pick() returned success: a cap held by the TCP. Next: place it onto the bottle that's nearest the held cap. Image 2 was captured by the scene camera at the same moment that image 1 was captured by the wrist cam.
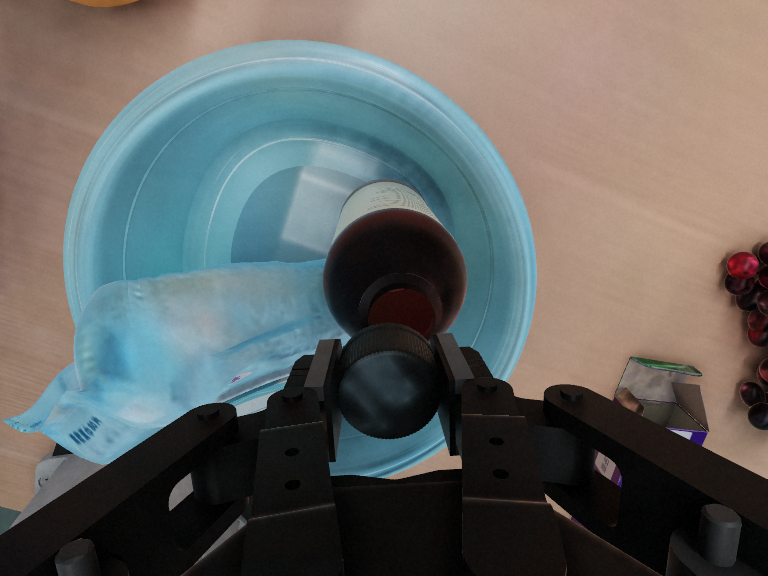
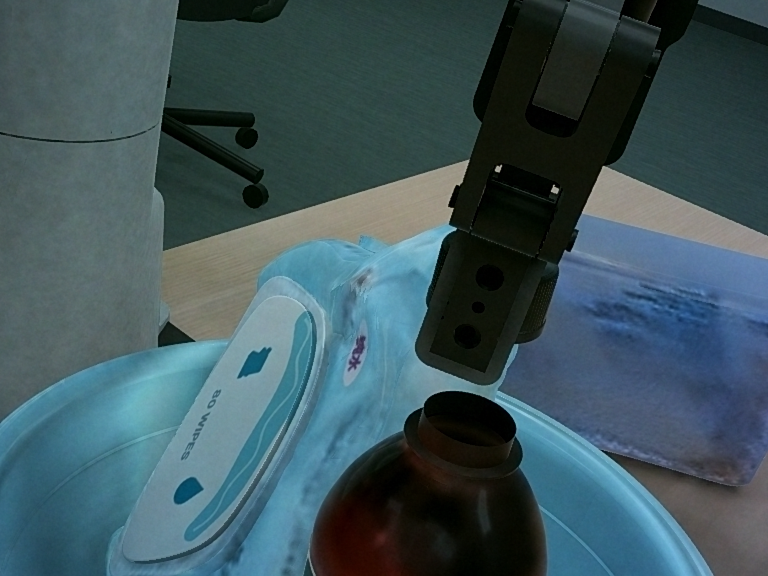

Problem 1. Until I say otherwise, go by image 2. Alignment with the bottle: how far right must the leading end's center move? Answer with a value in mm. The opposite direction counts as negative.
+4.1

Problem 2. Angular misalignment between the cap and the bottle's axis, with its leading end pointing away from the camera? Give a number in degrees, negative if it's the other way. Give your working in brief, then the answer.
If it were straight, the cap would be seen about 64° from end-on
It's seen about 64° from end-on
Its rear end leans 64 - 64 = 0°
So: 0

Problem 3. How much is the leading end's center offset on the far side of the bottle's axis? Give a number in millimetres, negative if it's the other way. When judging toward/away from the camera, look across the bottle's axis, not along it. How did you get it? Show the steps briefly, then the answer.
Image 2: leading end at [484, 313], bottle at [463, 439]
Image 1: leading end at [387, 367], bottle at [400, 313]
Let g be the gap along the axis, d the offset away from image 2's camera, and s the offset to the right in image 2
s ≈ -4.1 mm
In image 2 it looks 31.9 mm out along the axis: 0.85 g + 0.53 d = 31.9
In image 1 it looks -6.8 mm across the axis (right is positive): -0.99 d + 0.1 s = -6.8
Solving: g = 33.5 mm, d = 6.5 mm
So: +6.5
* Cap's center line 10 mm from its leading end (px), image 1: [388, 383]
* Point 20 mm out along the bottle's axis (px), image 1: [404, 335]
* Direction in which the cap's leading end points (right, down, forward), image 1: [-0.02, -0.34, 0.94]
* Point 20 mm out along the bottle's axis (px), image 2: [482, 374]
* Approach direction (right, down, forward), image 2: [-0.22, 0.87, 0.44]
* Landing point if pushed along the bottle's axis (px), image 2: [452, 422]
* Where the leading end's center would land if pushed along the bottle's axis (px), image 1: [384, 324]
